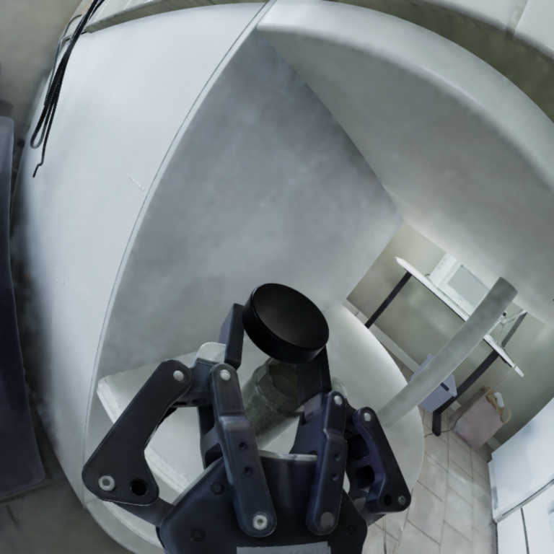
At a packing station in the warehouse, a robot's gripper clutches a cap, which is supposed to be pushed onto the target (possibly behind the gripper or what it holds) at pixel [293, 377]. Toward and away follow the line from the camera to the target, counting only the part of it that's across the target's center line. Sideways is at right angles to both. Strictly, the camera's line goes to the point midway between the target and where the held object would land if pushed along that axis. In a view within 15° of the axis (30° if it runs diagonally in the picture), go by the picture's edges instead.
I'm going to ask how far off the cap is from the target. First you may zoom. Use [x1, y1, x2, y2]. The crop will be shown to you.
[140, 260, 350, 470]
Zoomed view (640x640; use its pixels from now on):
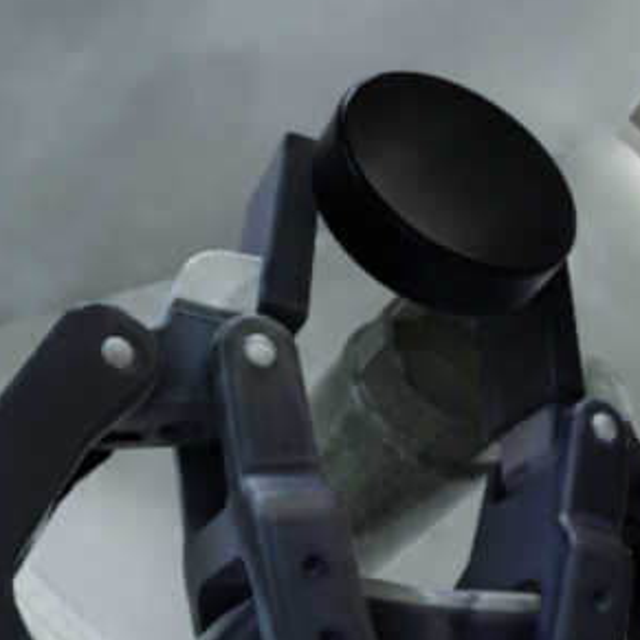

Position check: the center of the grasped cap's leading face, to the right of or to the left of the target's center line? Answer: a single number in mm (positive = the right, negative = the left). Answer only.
-23

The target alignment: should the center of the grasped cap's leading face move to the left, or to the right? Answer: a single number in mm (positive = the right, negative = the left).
23

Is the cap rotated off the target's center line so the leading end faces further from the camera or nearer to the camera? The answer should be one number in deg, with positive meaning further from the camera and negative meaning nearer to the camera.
10

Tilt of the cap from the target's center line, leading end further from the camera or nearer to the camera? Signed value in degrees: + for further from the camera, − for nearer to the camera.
10

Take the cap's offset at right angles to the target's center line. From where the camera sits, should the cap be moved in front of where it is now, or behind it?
behind

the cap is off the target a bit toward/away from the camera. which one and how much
toward, 16 mm
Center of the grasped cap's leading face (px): [431, 209]
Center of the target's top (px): [467, 358]
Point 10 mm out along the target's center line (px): [495, 328]
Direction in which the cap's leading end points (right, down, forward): [-0.46, 0.74, 0.49]

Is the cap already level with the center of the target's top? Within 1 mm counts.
No
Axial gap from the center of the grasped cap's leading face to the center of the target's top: 31 mm
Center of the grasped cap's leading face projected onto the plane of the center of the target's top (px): [344, 322]
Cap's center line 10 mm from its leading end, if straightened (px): [463, 166]
